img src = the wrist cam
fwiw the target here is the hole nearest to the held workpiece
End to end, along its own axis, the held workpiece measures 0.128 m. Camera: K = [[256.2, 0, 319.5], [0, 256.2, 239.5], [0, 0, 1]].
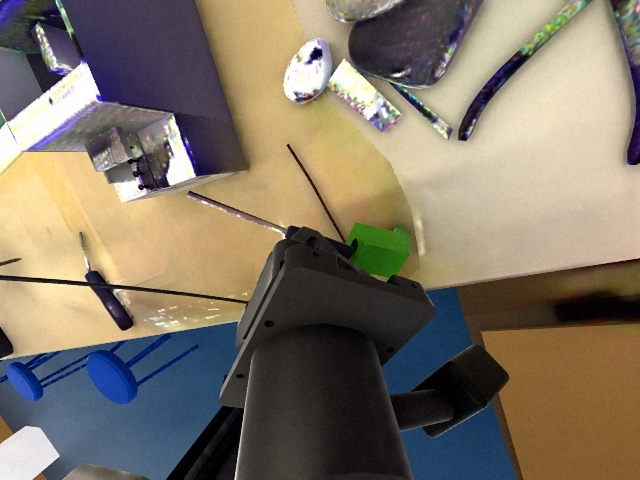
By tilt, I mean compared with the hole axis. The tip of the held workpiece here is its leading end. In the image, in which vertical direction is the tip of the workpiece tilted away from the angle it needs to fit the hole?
Down
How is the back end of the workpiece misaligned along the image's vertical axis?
Tilted up
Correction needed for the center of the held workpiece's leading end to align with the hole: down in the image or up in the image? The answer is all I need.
up
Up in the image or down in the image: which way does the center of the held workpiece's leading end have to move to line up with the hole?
up
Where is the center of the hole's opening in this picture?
[353, 246]
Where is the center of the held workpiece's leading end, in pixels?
[350, 254]
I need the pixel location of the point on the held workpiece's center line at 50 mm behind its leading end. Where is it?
[293, 233]
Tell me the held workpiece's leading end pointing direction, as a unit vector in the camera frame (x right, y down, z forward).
[0.91, 0.33, 0.27]
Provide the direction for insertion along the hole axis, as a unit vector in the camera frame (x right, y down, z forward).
[0.94, 0.21, 0.26]
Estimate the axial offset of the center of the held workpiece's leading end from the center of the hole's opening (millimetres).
1.6 mm
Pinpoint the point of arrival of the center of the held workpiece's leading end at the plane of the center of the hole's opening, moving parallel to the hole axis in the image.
[352, 254]
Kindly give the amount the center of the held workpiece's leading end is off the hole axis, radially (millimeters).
6.2 mm
